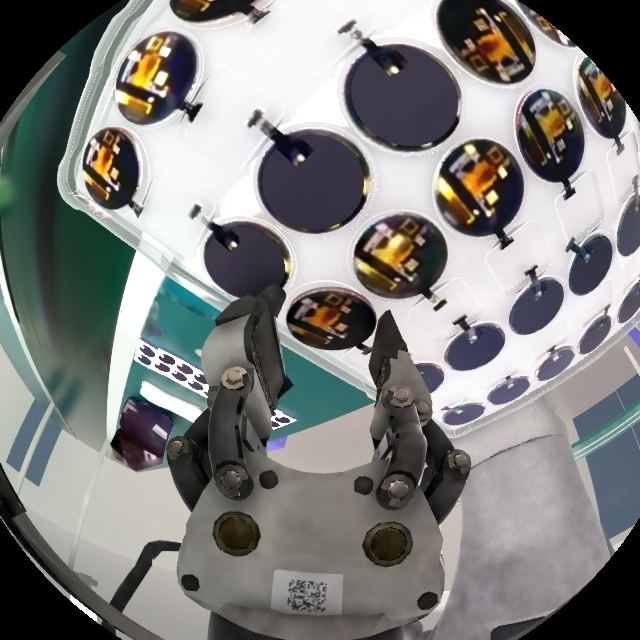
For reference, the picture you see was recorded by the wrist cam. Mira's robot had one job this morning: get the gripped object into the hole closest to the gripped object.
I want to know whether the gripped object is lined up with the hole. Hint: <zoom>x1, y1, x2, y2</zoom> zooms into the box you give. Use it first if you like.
<zoom>260, 180, 440, 360</zoom>
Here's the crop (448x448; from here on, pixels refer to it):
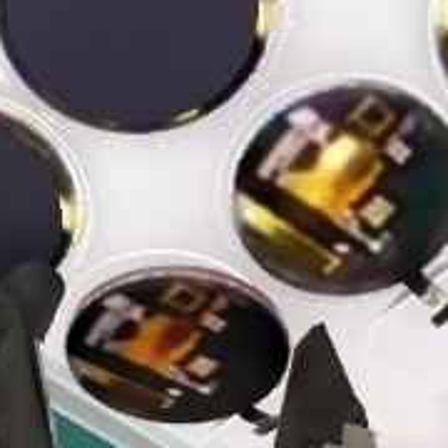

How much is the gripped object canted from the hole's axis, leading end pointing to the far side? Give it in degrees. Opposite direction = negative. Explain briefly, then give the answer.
If it were straight, the gripped object would be seen about 42° from end-on
It's seen about 48° from end-on
Its back end leans 48 - 42 = 6° to the far side, so its leading end points to the near side
Final answer: -6

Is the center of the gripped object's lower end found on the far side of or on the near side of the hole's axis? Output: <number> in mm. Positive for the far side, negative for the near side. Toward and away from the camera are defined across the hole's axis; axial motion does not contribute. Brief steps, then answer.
Leading end at (177, 348), hole at (164, 347)
Gap along the axis ≈ 6.7 mm
Pushed straight in, it lands at (178, 326)
Its miss has a component of 21.4 px to the near side
Scale that way ≈ 3.49 px/mm
Offset = 21.4 / 3.49 = 6.1 mm
Final answer: -6.1
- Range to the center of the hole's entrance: 14.1 cm
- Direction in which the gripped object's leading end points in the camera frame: [0.05, -0.74, 0.66]
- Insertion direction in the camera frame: [0.07, -0.67, 0.74]
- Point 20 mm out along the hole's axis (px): (159, 416)
